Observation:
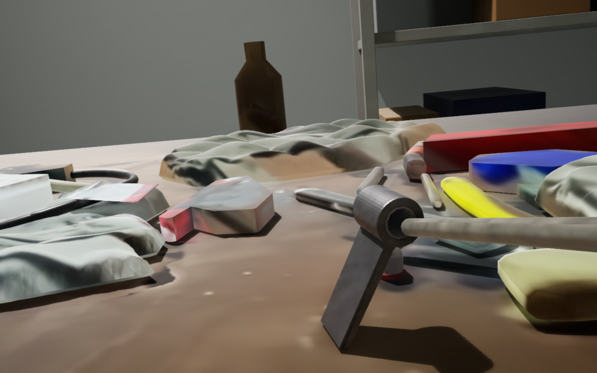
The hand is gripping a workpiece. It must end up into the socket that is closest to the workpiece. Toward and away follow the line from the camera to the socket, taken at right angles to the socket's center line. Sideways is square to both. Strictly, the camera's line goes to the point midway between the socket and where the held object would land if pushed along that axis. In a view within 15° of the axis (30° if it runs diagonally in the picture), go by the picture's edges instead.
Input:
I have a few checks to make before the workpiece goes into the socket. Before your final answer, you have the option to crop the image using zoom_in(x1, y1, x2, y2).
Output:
zoom_in(370, 180, 490, 300)
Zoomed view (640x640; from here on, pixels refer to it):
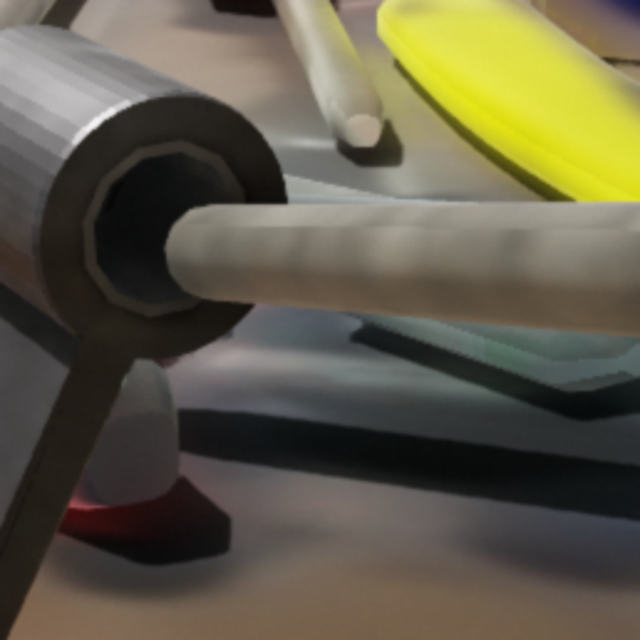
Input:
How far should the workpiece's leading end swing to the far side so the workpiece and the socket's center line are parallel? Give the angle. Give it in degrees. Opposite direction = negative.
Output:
-14
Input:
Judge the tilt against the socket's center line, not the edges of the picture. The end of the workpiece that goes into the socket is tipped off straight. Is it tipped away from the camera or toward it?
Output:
away
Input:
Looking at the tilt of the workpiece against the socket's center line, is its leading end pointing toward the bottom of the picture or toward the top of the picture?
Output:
down
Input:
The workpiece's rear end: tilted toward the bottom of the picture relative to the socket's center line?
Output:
no
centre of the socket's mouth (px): (165, 229)
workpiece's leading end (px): (209, 252)
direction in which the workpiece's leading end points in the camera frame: [-0.15, 0.07, 0.99]
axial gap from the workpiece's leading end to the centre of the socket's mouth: 4.7 mm
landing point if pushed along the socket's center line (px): (170, 229)
